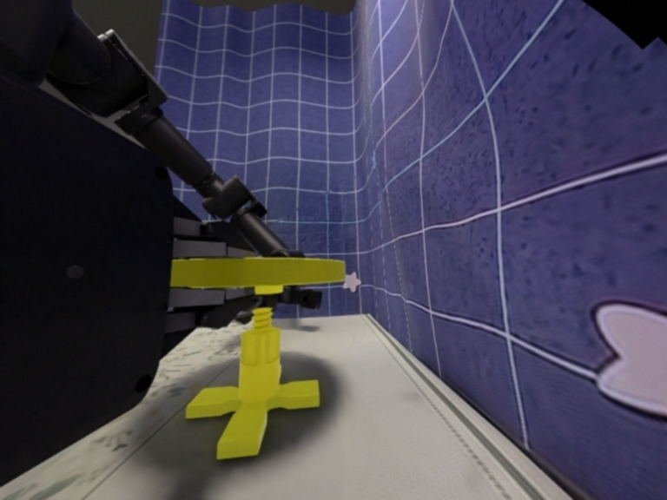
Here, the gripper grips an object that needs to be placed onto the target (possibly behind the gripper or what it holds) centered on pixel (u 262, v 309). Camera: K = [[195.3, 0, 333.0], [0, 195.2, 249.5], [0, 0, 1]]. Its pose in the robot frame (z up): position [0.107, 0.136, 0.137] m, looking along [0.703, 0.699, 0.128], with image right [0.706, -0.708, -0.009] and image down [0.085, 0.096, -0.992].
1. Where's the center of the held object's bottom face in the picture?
(264, 292)
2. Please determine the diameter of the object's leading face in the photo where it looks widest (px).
37
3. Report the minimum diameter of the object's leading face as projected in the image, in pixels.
3
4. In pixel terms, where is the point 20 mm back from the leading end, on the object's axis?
(265, 275)
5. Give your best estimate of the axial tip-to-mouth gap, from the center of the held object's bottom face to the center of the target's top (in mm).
18
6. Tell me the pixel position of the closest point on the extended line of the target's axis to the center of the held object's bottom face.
(263, 293)
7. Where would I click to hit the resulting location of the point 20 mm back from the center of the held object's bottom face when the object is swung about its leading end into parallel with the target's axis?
(265, 275)
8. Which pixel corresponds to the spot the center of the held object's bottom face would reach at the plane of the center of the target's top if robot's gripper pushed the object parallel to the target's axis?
(264, 308)
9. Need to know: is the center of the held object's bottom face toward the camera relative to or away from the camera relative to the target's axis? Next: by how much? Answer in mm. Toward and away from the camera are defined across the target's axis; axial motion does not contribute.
Hard to tell from this view: probably between 12 mm toward and 18 mm away. I'd look again from closer, or from another side.
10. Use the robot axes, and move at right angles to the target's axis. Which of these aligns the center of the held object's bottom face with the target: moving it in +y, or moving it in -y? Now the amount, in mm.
Can't tell exactly from this view: probably between 8 mm -y and 2 mm +y. I'd look again from closer, or from another side.
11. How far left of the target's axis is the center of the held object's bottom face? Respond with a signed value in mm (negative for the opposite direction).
-2
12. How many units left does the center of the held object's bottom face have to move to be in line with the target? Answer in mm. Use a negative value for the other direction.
+2
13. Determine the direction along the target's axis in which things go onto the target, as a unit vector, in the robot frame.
[0.00, 0.00, -1.00]
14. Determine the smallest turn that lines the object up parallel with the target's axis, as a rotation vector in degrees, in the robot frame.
[0, 1, 0]
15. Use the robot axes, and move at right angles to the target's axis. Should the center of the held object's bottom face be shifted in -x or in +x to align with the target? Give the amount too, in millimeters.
5 mm -x
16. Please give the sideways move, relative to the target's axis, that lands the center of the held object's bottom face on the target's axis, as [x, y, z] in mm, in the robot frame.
[-5.2, -6.8, 0.0]
